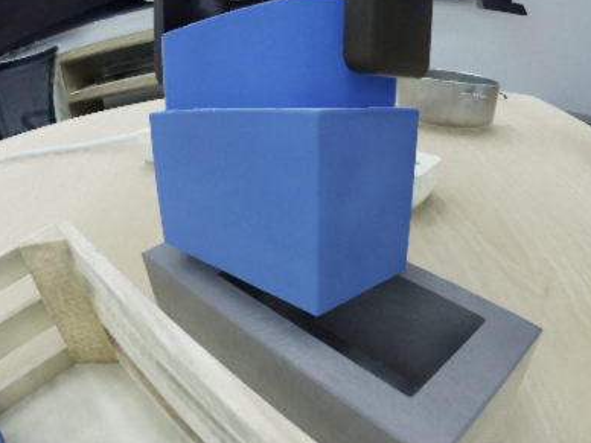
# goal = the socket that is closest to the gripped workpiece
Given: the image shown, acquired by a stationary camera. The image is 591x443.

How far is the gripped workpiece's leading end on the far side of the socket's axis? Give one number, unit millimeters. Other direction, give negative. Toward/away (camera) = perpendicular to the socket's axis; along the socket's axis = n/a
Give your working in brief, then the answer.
Lower end at (271, 251), socket at (342, 293)
Gap along the axis ≈ 6.1 mm
Pushed straight in, it lands at (273, 271)
Its miss has a component of 26.7 px away from the camera
Scale that way ≈ 2.23 px/mm
Offset = 26.7 / 2.23 = 12.0 mm
=> 12.0
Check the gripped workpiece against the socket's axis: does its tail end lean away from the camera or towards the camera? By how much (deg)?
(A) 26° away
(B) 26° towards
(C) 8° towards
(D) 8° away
D
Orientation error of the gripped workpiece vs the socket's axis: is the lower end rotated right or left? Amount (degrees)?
left, 2°
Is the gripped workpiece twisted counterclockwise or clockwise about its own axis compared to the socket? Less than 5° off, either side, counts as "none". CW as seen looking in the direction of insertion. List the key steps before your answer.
Across its lower end, its midline runs from (222, 270) to (313, 236)
Matched to the socket, that would run from (222, 270) to (314, 236)
So it's rolled about 1° counterclockwise
=> none
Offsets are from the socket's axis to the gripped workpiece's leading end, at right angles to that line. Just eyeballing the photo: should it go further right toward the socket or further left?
It should go further right.
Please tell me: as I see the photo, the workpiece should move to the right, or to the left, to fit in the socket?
To the right
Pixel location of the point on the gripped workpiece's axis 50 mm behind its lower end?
(265, 53)
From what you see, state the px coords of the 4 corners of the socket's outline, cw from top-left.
(216, 274), (301, 230), (487, 319), (410, 398)
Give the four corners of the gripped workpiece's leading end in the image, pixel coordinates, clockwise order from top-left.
(163, 242), (246, 214), (407, 268), (317, 316)
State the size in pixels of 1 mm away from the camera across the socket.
2.4
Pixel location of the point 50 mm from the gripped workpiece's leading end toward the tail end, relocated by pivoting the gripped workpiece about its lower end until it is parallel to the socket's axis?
(253, 53)
